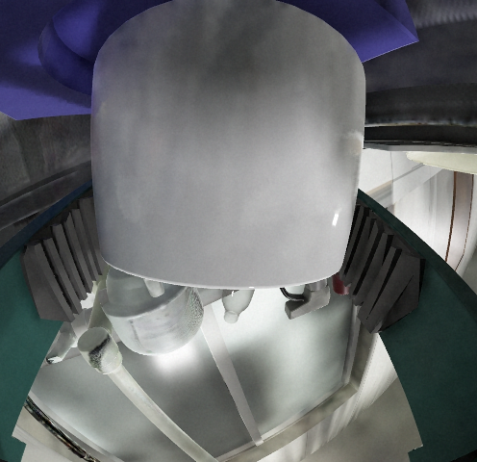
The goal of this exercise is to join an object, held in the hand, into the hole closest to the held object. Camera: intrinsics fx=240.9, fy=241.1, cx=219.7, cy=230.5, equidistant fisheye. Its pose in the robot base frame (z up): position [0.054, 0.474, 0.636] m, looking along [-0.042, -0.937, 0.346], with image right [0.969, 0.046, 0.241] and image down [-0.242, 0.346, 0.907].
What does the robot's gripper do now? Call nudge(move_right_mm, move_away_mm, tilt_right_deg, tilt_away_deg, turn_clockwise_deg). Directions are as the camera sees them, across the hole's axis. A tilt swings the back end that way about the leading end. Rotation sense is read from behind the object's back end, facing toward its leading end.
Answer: nudge(-23.8, 7.6, 1, 5, 0)

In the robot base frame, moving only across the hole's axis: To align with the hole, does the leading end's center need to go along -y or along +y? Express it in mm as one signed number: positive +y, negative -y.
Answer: -5.4

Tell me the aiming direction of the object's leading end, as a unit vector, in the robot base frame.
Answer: [0.29, -0.26, -0.92]

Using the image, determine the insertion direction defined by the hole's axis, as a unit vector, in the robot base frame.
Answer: [0.28, -0.19, -0.94]
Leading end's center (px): (228, 92)
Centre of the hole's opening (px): (158, 66)
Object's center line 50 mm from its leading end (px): (221, 253)
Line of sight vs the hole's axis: 61.1°
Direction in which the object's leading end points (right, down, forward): [0.05, -1.00, -0.08]
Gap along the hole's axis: 12.5 mm
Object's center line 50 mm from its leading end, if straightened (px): (222, 250)
